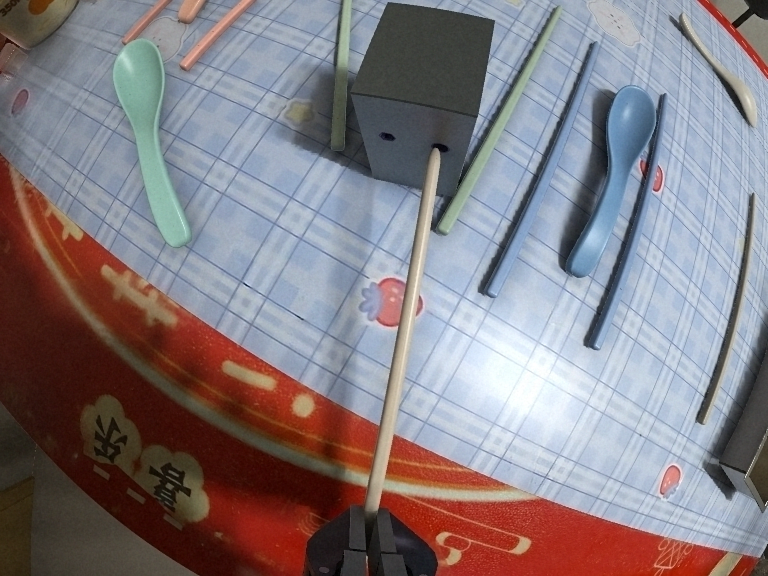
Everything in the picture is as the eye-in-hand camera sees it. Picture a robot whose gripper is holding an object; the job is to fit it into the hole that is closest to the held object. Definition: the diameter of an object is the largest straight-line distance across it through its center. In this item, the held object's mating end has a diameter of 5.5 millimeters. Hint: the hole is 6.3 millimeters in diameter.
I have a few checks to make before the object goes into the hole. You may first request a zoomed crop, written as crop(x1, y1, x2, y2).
crop(380, 120, 480, 220)
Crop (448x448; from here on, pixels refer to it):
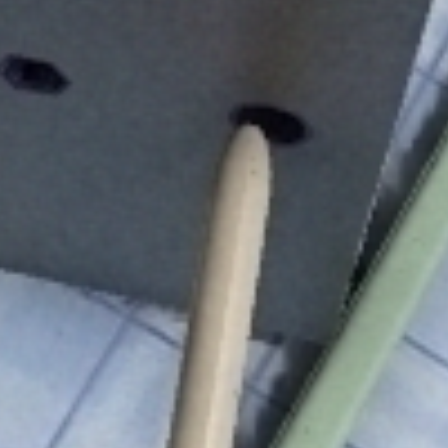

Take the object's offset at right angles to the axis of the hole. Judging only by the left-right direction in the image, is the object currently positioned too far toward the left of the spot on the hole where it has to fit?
Yes

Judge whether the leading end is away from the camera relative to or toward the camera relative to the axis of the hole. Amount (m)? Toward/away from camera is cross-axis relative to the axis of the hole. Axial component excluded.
away, 0.0003 m

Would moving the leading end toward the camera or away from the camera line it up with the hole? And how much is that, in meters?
toward, 0.0003 m

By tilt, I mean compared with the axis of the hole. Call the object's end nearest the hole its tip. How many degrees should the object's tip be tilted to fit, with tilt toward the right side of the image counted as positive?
5°

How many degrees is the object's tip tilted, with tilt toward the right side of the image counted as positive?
-5°

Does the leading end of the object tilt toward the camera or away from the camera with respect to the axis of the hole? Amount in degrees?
toward, 7 degrees

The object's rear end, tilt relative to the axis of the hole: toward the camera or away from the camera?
away
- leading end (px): (250, 124)
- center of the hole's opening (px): (270, 125)
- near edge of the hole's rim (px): (274, 108)
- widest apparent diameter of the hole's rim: 72 px
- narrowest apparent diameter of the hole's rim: 33 px
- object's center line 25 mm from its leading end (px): (208, 392)
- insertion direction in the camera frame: [0.26, -0.96, 0.08]

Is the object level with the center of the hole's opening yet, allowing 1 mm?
yes
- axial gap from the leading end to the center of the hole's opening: 0.0003 m
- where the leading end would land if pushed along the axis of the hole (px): (251, 122)
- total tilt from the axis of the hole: 9 degrees
